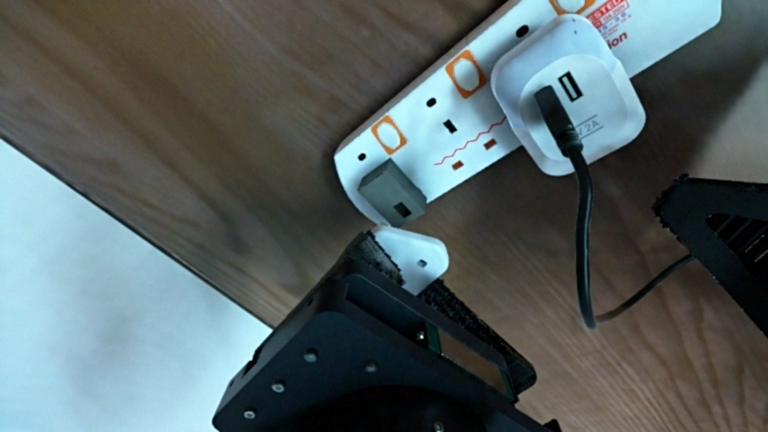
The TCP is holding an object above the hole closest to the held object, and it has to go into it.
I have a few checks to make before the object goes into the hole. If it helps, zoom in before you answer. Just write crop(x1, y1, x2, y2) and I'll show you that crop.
crop(340, 190, 440, 290)
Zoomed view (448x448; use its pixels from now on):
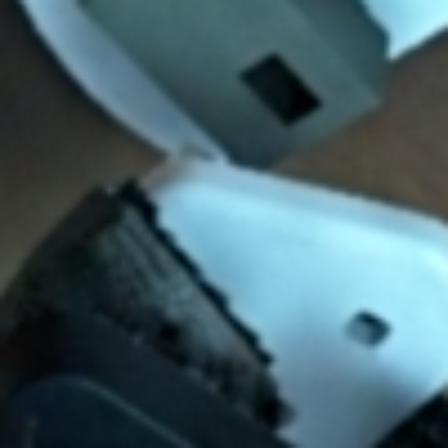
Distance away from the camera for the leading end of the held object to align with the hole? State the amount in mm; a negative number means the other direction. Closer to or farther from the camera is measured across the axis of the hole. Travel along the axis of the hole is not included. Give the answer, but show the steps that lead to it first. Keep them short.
Leading end at (202, 156), hole at (280, 90)
Gap along the axis ≈ 11.9 mm
Pushed straight in, it lands at (215, 104)
Its miss has a component of 28.5 px away from the camera
Scale that way ≈ 5.87 px/mm
Offset = 28.5 / 5.87 = 4.9 mm
Answer: -4.9
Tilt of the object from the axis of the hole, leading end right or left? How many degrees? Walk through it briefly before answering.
Leading end at (202, 156)
10 mm back along its center line: (191, 203)
If it were straight, that would be at (190, 204)
The difference has a component of 0.7 px right
At about 7.85 px/mm, that's 0.7 / 7.85 = 0.1 mm
Its back end leans asin(0.1 / 10) = 1° that way, so its leading end points left
Answer: Left, 1 degree
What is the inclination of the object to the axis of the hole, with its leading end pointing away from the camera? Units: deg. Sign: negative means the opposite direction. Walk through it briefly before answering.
Leading end at (202, 156)
10 mm back along its center line: (191, 203)
If it were straight, that would be at (190, 204)
The difference has a component of 1.1 px towards the camera
At about 5.98 px/mm, that's 1.1 / 5.98 = 0.2 mm
Its back end leans asin(0.2 / 10) = 1° that way, so its leading end points away from the camera
Answer: 1
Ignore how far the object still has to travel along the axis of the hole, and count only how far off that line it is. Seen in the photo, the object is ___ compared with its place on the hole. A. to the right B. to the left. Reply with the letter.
B
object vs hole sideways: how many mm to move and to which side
8.3 mm, right
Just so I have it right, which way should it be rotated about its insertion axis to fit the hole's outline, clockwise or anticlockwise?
Clockwise
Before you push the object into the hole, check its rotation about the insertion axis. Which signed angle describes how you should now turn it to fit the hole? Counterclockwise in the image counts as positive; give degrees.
-15°
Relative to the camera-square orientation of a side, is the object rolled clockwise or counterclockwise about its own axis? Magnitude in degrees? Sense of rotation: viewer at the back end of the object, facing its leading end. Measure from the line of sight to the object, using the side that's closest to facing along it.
Clockwise, 23 degrees
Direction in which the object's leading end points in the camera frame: [0.15, -0.57, 0.81]
